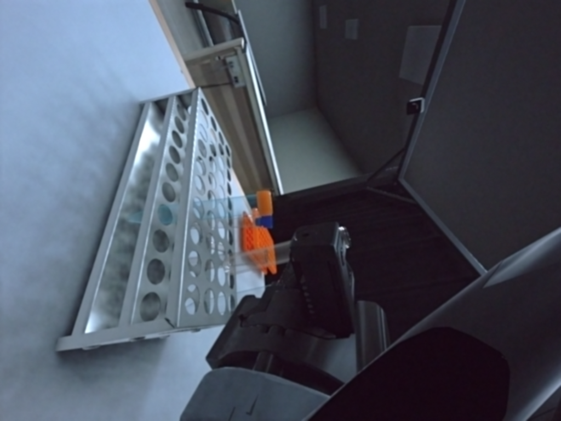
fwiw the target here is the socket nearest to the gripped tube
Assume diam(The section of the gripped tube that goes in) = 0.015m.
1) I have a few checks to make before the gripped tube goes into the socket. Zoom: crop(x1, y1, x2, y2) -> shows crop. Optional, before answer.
crop(180, 200, 310, 330)
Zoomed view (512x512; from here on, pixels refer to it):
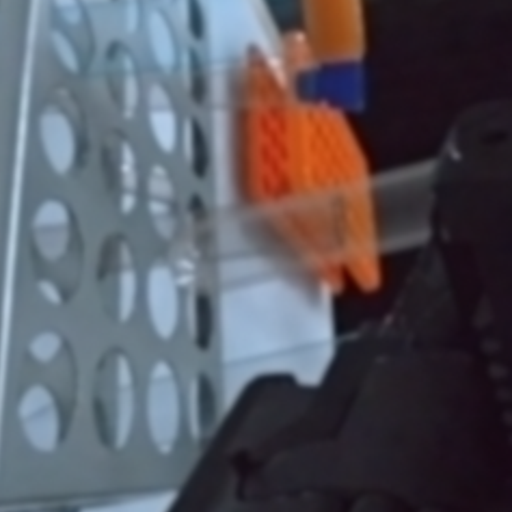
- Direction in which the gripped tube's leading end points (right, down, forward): [-0.96, 0.27, 0.13]
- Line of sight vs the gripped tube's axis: 63°
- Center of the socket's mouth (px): (118, 276)
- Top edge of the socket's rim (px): (114, 231)
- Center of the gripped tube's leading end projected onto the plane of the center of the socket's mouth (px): (114, 276)
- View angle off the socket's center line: 64°

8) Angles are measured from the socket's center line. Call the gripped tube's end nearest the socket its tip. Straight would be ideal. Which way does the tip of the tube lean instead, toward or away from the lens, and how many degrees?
Away from the lens, 4°

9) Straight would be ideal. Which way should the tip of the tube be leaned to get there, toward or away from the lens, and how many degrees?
Toward the lens, 4°
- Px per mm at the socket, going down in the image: 5.0
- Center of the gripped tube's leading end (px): (172, 265)
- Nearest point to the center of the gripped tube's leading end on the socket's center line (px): (175, 266)
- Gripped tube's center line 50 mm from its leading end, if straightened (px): (411, 220)

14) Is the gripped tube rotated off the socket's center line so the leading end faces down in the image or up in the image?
Down

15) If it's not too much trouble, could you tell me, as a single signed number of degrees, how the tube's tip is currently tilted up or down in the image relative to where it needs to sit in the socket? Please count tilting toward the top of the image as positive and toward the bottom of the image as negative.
-3°
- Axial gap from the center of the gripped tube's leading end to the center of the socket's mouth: 12.4 mm
